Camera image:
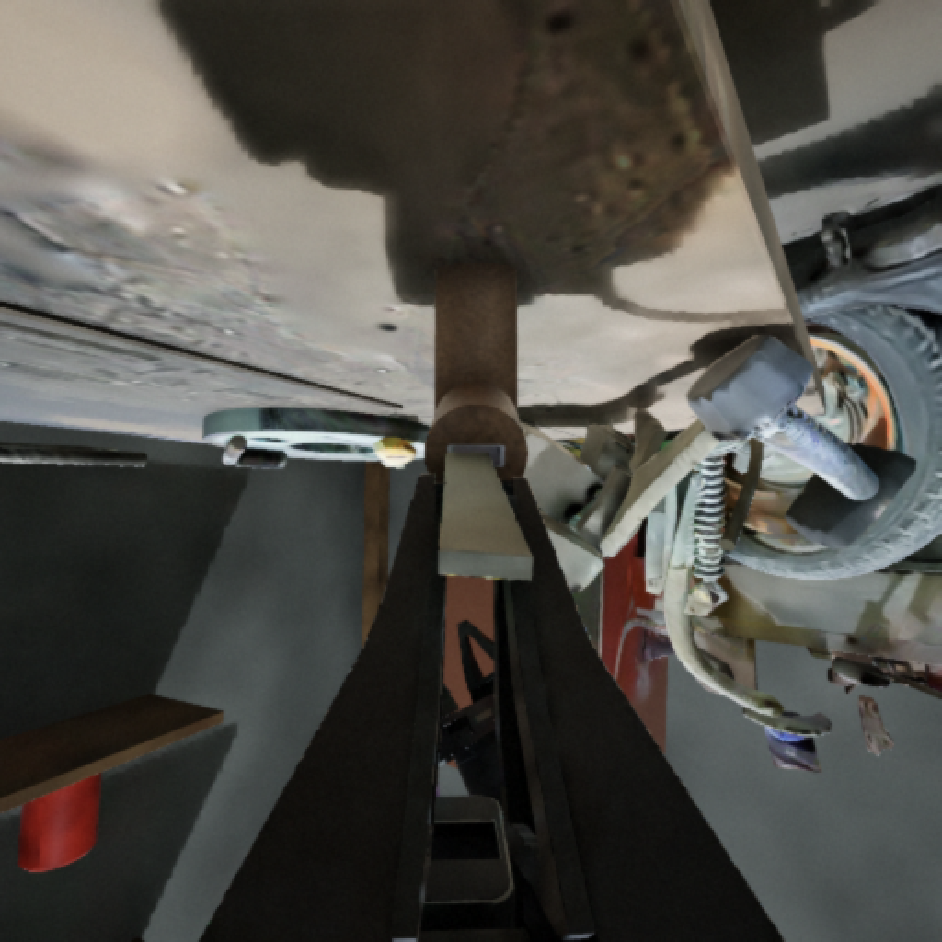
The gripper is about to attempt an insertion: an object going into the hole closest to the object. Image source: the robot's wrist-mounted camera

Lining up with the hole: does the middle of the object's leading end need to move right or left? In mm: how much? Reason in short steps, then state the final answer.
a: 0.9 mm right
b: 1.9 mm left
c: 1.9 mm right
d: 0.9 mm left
Leading end at (467, 459), hole at (476, 456)
Gap along the axis ≈ 2.3 mm
Pushed straight in, it lands at (467, 456)
Its miss has a component of 8.4 px left
Scale that way ≈ 4.38 px/mm
Offset = 8.4 / 4.38 = 1.9 mm
Final answer: c
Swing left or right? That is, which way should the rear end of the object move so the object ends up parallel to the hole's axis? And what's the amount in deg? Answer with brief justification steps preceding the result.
Leading end at (467, 459)
50 mm back along its center line: (483, 559)
If it were straight, that would be at (461, 573)
The difference has a component of 22.0 px right
At about 7.5 px/mm, that's 22.0 / 7.5 = 2.9 mm
Its rear end leans asin(2.9 / 50) = 3° that way, so its leading end points left
Final answer: 3° left
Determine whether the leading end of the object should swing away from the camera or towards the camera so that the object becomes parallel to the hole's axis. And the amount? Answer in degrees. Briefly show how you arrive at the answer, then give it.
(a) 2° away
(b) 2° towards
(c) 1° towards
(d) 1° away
Leading end at (467, 459)
50 mm back along its center line: (483, 559)
If it were straight, that would be at (461, 573)
The difference has a component of 14.2 px towards the camera
At about 6.64 px/mm, that's 14.2 / 6.64 = 2.1 mm
Its rear end leans asin(2.1 / 50) = 2° that way, so its leading end points away from the camera
Final answer: b
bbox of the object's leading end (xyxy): [446, 451, 488, 468]
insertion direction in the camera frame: [0.01, -0.33, 0.95]
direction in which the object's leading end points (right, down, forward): [-0.05, -0.29, 0.96]
